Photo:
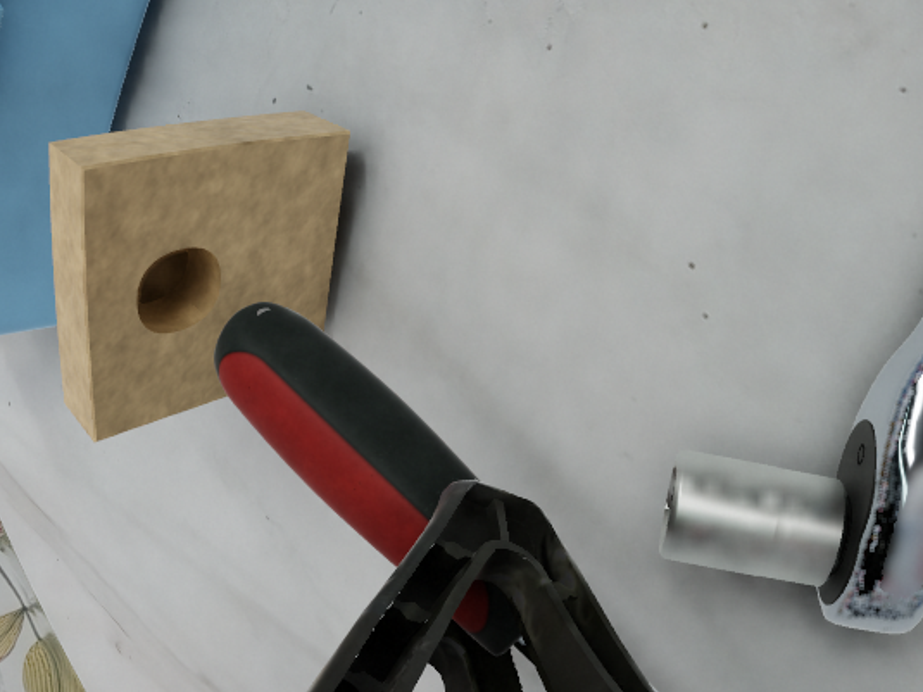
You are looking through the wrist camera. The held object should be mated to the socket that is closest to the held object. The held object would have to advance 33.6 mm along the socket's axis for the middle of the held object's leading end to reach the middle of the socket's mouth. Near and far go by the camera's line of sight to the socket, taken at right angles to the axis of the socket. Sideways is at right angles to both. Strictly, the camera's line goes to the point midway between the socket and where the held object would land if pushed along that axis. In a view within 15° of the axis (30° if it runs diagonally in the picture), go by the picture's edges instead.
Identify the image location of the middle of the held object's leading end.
[237, 327]

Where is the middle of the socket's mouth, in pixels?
[179, 291]

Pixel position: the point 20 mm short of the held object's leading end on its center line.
[313, 405]

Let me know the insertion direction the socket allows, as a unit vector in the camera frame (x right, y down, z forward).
[-0.68, -0.51, 0.53]

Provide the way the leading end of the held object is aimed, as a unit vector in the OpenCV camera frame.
[-0.69, -0.66, 0.29]

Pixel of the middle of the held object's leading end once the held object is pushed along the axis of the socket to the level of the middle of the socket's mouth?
[148, 252]

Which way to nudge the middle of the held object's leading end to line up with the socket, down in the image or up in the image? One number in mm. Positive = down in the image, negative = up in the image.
1.8

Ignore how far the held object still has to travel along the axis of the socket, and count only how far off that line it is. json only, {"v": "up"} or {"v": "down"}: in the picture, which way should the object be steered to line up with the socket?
{"v": "down"}

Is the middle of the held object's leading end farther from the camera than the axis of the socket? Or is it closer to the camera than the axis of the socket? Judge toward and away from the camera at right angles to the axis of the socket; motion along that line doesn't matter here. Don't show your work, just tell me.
closer

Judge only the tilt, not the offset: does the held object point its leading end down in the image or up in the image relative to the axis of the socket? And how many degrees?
5 degrees up

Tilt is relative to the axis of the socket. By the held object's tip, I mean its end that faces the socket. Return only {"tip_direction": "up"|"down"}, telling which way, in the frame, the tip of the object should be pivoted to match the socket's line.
{"tip_direction": "down"}

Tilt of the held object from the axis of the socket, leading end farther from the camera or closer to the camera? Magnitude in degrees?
16 degrees closer
